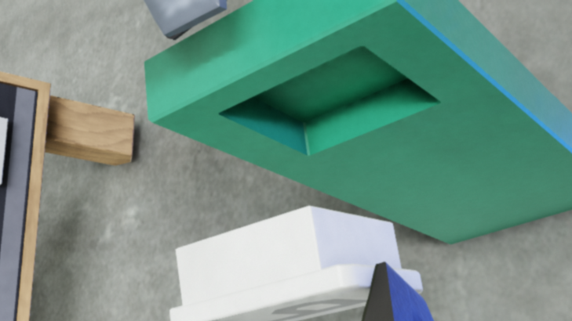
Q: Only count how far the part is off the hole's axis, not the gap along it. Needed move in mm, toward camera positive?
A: -7 mm

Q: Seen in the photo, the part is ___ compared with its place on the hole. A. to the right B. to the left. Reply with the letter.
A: B

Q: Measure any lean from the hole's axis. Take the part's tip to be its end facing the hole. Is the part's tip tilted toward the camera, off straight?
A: Yes.

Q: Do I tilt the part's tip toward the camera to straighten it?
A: No.

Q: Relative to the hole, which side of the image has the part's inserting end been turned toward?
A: Left

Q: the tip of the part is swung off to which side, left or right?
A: left

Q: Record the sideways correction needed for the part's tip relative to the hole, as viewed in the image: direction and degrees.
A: Right, 2°
